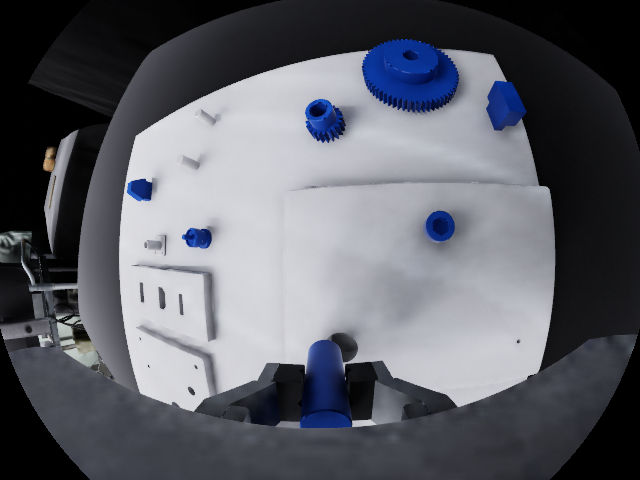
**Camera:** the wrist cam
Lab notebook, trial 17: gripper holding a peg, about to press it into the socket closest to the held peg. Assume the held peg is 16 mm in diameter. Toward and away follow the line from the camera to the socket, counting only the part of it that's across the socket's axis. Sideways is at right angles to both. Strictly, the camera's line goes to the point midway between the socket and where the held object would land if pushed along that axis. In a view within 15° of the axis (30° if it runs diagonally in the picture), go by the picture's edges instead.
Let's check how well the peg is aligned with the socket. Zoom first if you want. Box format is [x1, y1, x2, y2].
[200, 290, 370, 460]
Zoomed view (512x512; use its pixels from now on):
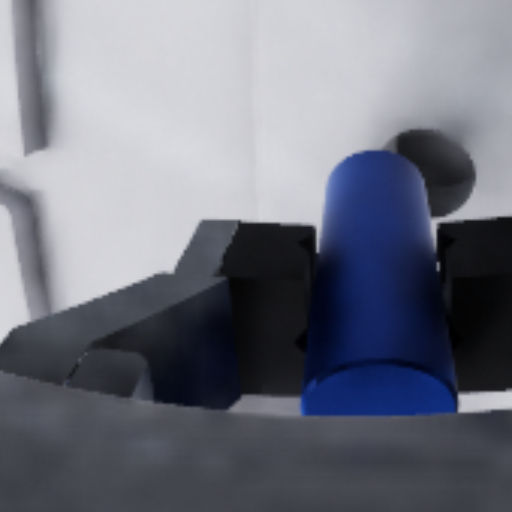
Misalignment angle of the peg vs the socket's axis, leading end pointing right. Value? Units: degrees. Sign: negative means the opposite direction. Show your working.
Leading end at [375, 191]
30 mm back along its center line: [377, 305]
If it were straight, that would be at [309, 283]
The difference has a component of 68.8 px right
At about 8.04 px/mm, that's 68.8 / 8.04 = 8.6 mm
Its back end leans asin(8.6 / 30) = 17° that way, so its leading end points left
Answer: -17
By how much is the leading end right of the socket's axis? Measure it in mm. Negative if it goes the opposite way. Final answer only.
-5.6
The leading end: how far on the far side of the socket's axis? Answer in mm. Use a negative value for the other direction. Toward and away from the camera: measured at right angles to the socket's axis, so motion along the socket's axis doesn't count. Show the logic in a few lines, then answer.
Leading end at [375, 191], socket at [425, 174]
Gap along the axis ≈ 6.5 mm
Pushed straight in, it lands at [385, 176]
Its miss has a component of 20.4 px away from the camera
Scale that way ≈ 5.19 px/mm
Offset = 20.4 / 5.19 = 3.9 mm
Answer: 3.9
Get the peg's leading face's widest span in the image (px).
99 px
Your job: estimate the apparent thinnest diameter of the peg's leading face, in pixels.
82 px
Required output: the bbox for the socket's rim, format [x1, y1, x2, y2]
[376, 129, 475, 218]
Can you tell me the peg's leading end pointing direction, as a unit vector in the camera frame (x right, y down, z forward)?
[0.01, -0.02, 1.00]
